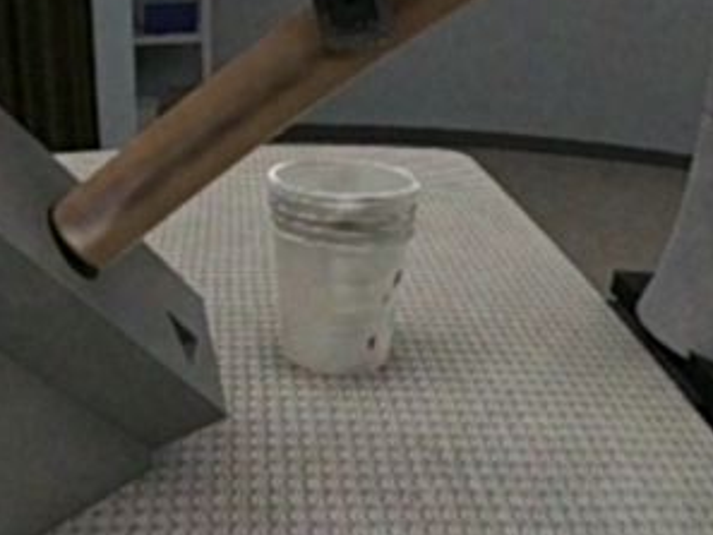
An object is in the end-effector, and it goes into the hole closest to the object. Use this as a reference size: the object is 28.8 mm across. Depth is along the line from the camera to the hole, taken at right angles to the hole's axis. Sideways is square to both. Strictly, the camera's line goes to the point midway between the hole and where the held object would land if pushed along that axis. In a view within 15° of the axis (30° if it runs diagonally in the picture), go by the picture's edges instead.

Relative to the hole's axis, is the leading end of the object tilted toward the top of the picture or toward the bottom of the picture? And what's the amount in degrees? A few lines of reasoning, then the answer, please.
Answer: Leading end at [79, 238]
50 mm back along its center line: [188, 148]
If it were straight, that would be at [203, 171]
The difference has a component of 27.0 px toward the top of the picture
At about 2.92 px/mm, that's 27.0 / 2.92 = 9.2 mm
Its back end leans asin(9.2 / 50) = 11° that way, so its leading end points toward the bottom of the picture
Answer: 11° down

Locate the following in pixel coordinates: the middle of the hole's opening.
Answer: [73, 242]

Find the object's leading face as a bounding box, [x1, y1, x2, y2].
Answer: [50, 207, 108, 269]

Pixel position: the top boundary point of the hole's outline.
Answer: [52, 204]

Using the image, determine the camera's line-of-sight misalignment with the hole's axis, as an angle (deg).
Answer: 68

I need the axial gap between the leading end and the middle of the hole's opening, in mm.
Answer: 2.9

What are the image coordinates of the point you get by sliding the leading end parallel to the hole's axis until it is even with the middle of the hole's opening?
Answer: [73, 242]
